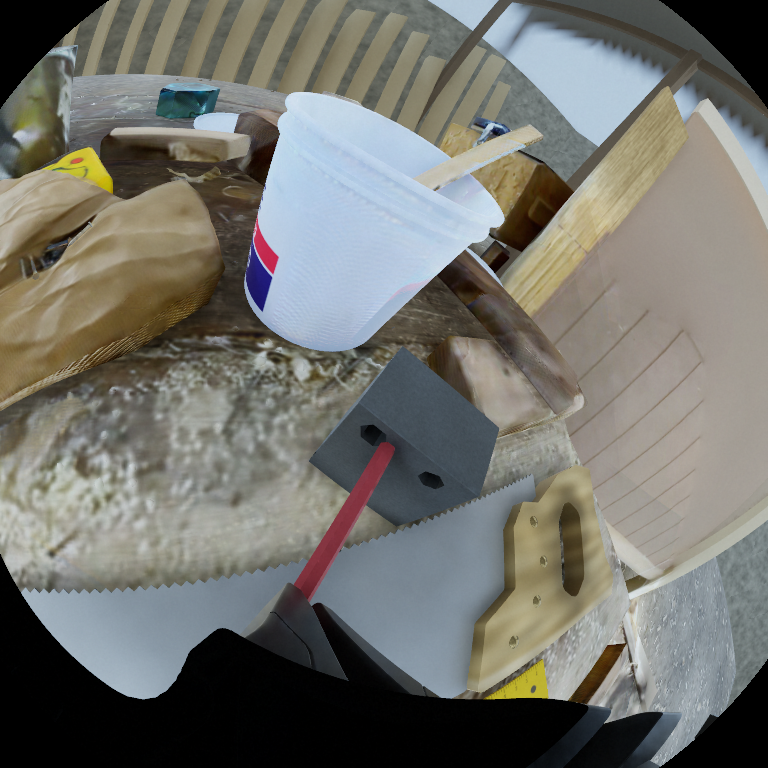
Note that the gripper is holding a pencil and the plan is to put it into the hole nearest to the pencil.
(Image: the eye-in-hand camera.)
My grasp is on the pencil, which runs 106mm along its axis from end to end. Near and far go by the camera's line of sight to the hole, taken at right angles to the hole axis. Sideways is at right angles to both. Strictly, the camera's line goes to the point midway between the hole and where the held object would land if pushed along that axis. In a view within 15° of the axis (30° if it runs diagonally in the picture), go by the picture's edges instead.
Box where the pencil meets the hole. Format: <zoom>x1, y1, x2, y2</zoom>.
<zoom>340, 420, 440, 520</zoom>
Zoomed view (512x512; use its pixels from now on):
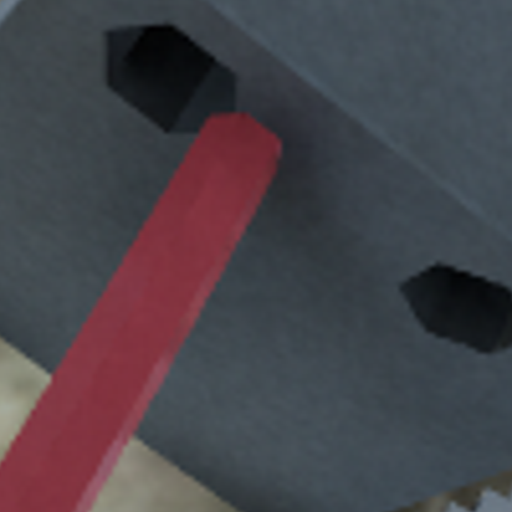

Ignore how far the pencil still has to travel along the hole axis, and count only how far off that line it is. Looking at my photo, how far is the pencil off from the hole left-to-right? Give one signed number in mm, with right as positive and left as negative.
+7 mm

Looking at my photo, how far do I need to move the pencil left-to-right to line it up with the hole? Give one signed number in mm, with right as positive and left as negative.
-7 mm

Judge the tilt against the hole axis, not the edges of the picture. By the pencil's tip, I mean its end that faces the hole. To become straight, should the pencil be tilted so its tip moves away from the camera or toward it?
It should be tilted so its tip moves toward the camera.

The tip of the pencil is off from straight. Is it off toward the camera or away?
away
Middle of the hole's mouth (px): (169, 81)
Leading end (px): (243, 142)
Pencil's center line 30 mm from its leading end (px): (44, 488)
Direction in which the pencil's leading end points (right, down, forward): [0.39, -0.54, 0.75]
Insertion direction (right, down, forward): [0.43, -0.58, 0.69]
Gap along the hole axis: 1 mm
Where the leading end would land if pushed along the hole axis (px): (252, 127)
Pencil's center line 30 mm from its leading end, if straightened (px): (25, 496)
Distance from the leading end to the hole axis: 7 mm
